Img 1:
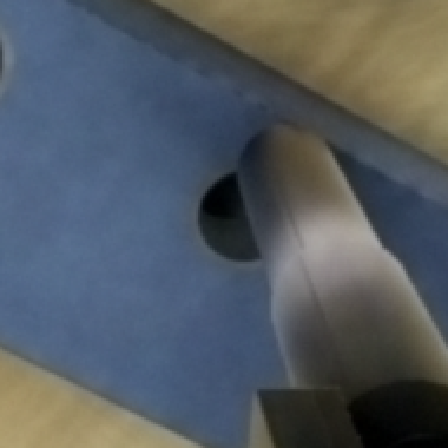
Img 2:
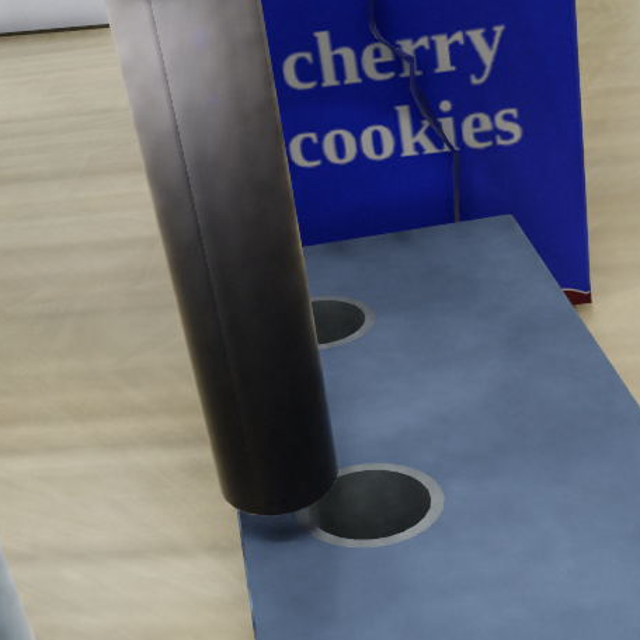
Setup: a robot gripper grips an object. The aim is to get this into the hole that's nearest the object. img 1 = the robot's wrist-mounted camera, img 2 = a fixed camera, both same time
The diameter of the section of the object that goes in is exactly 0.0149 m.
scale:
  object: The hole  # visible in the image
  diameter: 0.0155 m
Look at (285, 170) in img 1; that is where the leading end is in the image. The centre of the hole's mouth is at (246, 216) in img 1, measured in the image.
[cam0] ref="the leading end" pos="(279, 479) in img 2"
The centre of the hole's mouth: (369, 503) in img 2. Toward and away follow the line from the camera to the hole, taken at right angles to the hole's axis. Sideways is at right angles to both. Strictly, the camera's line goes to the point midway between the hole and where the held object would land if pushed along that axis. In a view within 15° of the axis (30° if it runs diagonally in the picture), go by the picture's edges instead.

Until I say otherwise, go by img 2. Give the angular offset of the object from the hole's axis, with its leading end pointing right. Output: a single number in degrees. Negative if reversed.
3

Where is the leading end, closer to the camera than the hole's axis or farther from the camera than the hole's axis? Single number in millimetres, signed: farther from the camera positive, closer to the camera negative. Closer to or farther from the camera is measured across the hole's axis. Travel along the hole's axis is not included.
-1.3
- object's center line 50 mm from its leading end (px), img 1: (326, 268)
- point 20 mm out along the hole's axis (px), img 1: (263, 263)
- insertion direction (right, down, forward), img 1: [-0.06, -0.39, 0.92]
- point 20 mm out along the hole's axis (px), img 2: (355, 364)
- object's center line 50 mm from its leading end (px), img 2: (202, 96)
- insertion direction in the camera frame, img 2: [0.14, 0.83, 0.54]
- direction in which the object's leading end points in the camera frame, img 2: [0.18, 0.77, 0.60]
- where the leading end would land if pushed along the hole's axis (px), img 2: (284, 519)
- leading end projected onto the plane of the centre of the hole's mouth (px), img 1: (279, 157)

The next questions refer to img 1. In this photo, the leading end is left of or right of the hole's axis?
right

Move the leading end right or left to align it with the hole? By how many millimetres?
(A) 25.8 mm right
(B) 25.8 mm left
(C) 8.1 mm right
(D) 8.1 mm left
D
